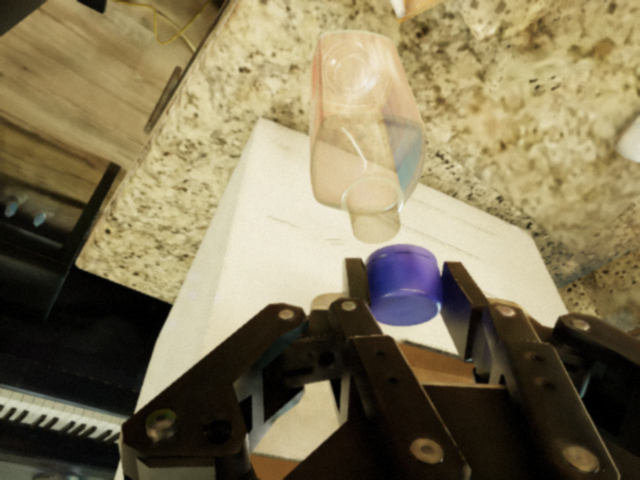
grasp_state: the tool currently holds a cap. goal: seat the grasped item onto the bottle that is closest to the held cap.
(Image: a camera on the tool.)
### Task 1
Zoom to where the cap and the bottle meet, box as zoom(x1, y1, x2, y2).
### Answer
zoom(290, 120, 530, 360)
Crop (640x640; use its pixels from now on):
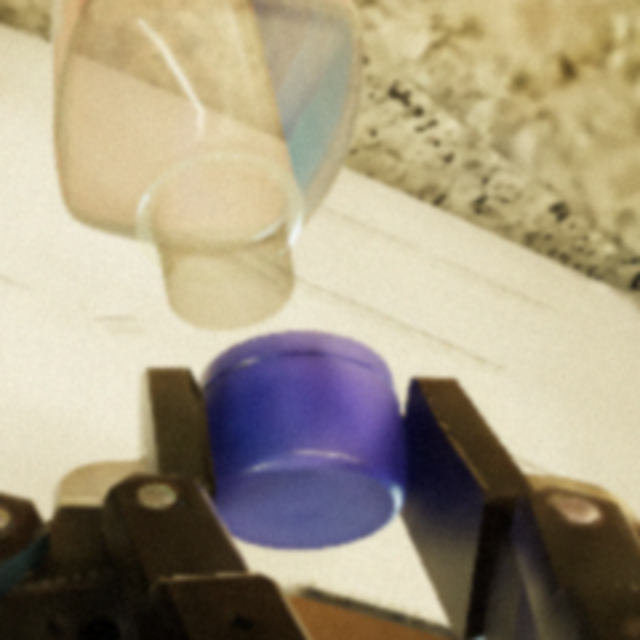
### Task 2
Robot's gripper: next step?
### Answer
Tilt the cap's tail end 5 degrees right and 7 degrees towards the camera, pivoting on its leading end. Move the cap 7.3 mm left and 7.3 mm away from the camera. Then slide it straight on.
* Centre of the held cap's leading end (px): (292, 385)
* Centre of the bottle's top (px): (230, 288)
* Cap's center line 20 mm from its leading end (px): (302, 500)
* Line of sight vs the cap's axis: 56 degrees
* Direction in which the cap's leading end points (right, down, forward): [0.04, -0.80, 0.60]
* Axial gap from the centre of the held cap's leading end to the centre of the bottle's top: 30.9 mm
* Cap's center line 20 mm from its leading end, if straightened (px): (313, 490)
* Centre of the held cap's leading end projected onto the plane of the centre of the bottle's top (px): (266, 251)
